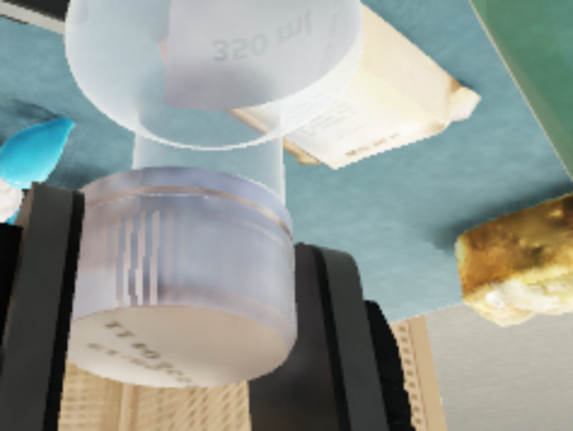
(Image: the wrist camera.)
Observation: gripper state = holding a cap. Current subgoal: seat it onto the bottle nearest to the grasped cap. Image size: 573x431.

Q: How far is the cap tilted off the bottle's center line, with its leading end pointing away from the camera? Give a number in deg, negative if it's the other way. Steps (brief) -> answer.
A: Leading end at (175, 227)
10 mm back along its center line: (174, 295)
If it were straight, that would be at (173, 296)
The difference has a component of 1.4 px toward the camera
At about 2.68 px/mm, that's 1.4 / 2.68 = 0.5 mm
Its tail end leans asin(0.5 / 10) = 3° that way, so its leading end points away from the camera
=> +3

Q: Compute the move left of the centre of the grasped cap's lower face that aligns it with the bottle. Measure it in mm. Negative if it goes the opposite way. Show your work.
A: Leading end at (175, 227), bottle at (206, 210)
Gap along the axis ≈ 8.0 mm
Pushed straight on, it lands at (176, 178)
Its miss has a component of 29.9 px left
Scale that way ≈ 6.4 px/mm
Offset = 29.9 / 6.4 = 4.7 mm
=> -4.7

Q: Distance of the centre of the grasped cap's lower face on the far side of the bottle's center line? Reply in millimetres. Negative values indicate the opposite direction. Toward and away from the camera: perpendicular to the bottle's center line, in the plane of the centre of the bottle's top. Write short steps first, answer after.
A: Leading end at (175, 227), bottle at (206, 210)
Gap along the axis ≈ 8.0 mm
Pushed straight on, it lands at (176, 178)
Its miss has a component of 30.3 px toward the camera
Scale that way ≈ 3.02 px/mm
Offset = 30.3 / 3.02 = 10.0 mm
=> -10.0

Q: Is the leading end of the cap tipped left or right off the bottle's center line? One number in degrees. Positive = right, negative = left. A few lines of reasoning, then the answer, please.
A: Leading end at (175, 227)
10 mm back along its center line: (174, 295)
If it were straight, that would be at (173, 296)
The difference has a component of 1.5 px right
At about 7.4 px/mm, that's 1.5 / 7.4 = 0.2 mm
Its tail end leans asin(0.2 / 10) = 1° that way, so its leading end points left
=> -1
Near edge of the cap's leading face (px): (173, 165)
